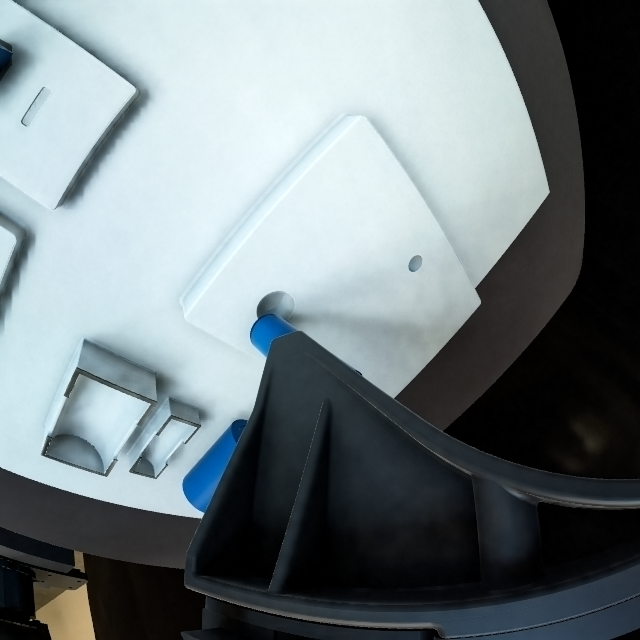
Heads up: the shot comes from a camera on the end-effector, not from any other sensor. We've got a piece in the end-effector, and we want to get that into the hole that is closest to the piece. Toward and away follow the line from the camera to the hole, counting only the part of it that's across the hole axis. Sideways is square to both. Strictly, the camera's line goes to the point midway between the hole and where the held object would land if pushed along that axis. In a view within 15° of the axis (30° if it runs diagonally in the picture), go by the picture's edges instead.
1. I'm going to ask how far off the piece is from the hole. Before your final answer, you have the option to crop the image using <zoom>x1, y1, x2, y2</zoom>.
<zoom>200, 290, 310, 400</zoom>
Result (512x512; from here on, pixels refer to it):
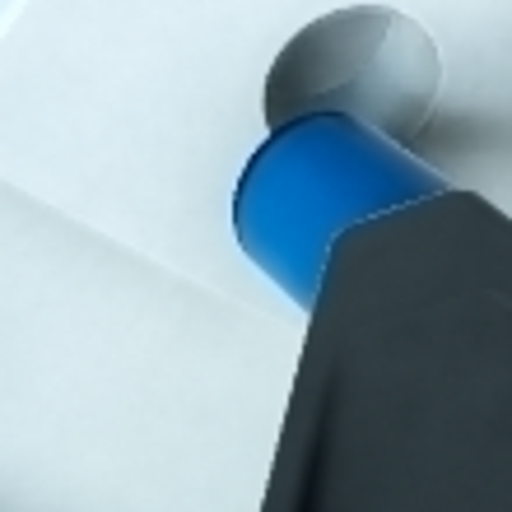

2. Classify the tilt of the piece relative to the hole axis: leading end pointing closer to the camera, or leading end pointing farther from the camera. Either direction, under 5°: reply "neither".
neither

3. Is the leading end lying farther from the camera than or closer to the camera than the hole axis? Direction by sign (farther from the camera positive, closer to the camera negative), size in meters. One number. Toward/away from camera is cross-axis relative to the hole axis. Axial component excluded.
0.002

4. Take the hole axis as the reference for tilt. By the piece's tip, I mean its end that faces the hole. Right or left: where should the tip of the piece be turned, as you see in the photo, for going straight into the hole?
right

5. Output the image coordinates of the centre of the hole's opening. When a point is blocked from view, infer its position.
(354, 89)

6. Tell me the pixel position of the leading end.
(311, 194)

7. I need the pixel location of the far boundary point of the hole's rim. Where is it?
(389, 154)

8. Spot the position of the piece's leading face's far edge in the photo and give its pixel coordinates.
(349, 254)

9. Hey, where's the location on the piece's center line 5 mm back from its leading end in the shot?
(339, 216)

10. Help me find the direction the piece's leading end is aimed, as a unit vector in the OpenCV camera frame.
[-0.59, -0.35, 0.72]

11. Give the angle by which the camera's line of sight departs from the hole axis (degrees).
35.4°

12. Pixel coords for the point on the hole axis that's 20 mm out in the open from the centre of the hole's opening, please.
(432, 212)

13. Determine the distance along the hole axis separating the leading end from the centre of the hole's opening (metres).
0.008 m

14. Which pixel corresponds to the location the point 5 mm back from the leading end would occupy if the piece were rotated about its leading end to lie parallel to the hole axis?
(328, 226)

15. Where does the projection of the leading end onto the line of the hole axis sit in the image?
(381, 132)

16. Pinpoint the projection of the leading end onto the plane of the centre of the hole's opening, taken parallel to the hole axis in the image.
(287, 148)
